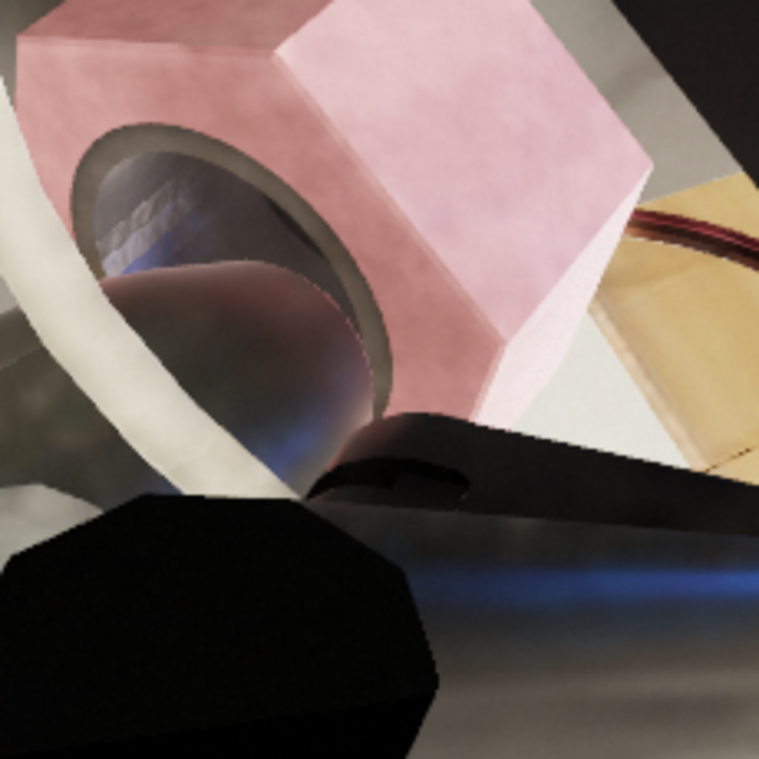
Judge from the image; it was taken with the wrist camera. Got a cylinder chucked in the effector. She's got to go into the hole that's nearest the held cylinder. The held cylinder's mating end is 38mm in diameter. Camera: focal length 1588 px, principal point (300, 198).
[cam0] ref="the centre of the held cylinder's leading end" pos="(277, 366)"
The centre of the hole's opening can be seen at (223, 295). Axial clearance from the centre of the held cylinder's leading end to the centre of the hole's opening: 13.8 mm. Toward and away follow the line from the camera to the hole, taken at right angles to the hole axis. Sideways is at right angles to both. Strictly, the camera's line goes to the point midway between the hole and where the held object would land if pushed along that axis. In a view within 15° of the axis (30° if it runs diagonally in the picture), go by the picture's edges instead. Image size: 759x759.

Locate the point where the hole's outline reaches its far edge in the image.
(163, 360)
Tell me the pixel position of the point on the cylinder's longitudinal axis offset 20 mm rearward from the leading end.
(171, 444)
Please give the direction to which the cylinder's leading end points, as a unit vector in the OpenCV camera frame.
[0.51, -0.30, 0.81]
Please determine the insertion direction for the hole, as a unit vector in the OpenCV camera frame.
[0.56, -0.54, 0.63]
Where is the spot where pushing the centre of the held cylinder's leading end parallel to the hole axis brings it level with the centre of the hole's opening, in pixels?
(347, 292)
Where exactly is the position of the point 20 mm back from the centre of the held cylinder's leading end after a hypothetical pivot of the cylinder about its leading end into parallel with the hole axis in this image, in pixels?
(163, 486)
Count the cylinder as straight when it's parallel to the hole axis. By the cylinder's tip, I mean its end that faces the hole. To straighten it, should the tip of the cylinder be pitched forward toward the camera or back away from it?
The tip should be pitched forward toward the camera.
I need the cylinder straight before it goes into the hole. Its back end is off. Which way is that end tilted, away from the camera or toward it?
Toward the camera.
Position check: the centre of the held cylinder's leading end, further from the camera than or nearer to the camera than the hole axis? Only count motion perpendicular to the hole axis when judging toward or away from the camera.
nearer
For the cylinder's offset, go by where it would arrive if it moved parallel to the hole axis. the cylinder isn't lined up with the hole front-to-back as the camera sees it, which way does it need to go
back, away from the camera
